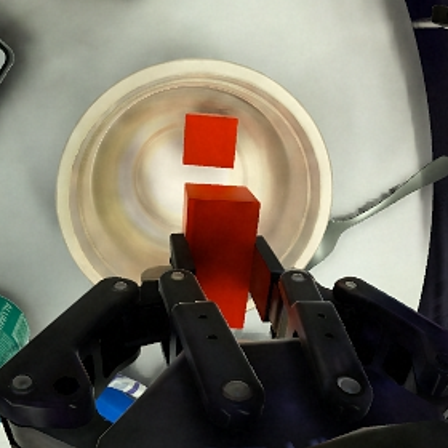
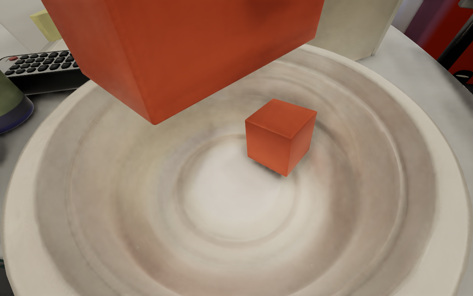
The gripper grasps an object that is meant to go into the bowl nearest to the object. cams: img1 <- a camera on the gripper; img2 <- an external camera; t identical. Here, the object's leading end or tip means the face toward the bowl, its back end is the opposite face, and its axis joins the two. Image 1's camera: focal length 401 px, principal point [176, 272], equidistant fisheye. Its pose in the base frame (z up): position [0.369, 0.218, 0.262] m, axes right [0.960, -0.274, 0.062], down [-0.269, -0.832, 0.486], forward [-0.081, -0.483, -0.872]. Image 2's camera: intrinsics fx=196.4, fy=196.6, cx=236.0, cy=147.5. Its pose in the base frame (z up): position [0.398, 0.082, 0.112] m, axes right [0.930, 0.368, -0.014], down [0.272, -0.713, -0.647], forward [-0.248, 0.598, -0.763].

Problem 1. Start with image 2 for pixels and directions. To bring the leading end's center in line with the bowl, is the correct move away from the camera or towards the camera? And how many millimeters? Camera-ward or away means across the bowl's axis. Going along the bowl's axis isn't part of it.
9.5 mm away

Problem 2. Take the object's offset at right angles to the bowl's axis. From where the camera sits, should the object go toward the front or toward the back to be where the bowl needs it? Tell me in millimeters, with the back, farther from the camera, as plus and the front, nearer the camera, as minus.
+9.5 mm

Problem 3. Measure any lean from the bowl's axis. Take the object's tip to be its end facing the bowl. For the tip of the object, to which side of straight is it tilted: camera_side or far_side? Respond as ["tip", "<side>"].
["tip", "camera_side"]

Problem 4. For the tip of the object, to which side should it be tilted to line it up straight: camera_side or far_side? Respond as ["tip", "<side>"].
["tip", "far_side"]

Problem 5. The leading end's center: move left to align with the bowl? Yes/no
no

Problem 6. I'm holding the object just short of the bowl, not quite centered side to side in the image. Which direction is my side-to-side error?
Leftward.

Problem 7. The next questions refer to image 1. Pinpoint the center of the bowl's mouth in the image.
[198, 205]

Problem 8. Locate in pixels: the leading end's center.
[210, 244]

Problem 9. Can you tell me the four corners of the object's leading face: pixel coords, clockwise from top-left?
[184, 182], [246, 186], [233, 298], [177, 297]

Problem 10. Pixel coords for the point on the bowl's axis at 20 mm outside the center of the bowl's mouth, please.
[203, 219]

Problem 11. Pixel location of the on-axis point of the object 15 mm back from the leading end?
[214, 256]

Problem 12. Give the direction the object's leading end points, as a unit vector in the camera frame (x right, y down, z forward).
[-0.03, -0.42, 0.91]

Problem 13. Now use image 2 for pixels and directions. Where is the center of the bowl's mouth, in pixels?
[234, 110]

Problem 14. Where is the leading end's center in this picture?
[218, 54]

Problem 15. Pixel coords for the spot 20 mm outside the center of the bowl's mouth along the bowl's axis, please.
[233, 63]

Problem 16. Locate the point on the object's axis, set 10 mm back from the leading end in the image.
[216, 10]

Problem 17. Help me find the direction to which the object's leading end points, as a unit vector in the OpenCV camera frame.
[0.00, 0.70, 0.71]

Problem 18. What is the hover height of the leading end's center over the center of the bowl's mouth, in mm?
27.7

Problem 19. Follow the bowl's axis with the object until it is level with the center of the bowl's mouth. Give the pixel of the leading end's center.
[224, 127]

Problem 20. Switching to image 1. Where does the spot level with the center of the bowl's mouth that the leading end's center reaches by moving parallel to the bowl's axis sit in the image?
[203, 222]
